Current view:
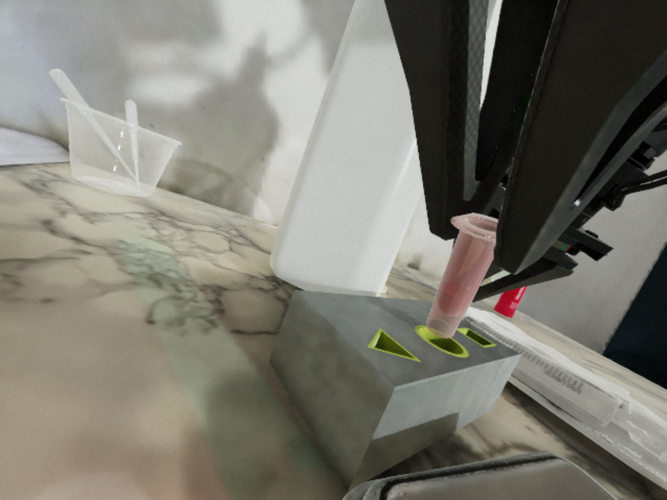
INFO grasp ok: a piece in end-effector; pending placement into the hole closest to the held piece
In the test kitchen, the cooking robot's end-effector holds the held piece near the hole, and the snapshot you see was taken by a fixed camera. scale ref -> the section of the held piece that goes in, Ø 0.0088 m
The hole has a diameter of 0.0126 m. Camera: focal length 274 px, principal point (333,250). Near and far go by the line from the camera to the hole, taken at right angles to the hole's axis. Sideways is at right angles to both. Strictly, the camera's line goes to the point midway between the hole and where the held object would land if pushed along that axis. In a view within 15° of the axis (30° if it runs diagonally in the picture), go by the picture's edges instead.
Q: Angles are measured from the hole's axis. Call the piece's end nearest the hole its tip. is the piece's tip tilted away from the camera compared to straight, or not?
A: yes
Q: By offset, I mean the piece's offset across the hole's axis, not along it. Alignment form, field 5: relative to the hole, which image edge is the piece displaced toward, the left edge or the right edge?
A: Left edge
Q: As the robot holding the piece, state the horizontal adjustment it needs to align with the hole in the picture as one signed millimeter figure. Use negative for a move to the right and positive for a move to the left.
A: -1.6 mm
